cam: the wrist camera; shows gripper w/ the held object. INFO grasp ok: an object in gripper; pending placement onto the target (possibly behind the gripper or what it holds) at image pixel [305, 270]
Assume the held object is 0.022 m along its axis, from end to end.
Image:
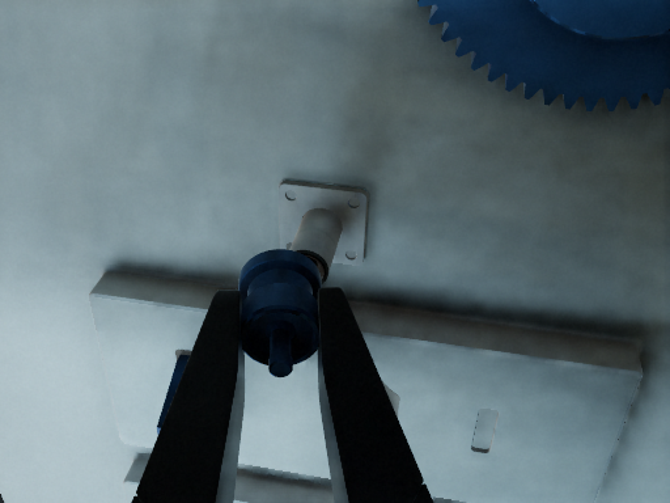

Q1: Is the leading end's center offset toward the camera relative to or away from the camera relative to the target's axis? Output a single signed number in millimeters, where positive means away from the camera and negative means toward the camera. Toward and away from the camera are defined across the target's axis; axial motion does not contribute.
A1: 1.4

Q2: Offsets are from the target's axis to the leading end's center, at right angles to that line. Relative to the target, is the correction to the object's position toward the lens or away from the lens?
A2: Toward the lens
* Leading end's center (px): [280, 280]
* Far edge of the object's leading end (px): [269, 311]
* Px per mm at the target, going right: 5.5
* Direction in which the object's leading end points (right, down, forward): [-0.07, -0.58, 0.81]
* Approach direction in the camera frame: [0.18, -0.57, 0.80]
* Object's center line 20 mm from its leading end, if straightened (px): [249, 357]
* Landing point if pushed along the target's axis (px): [284, 268]
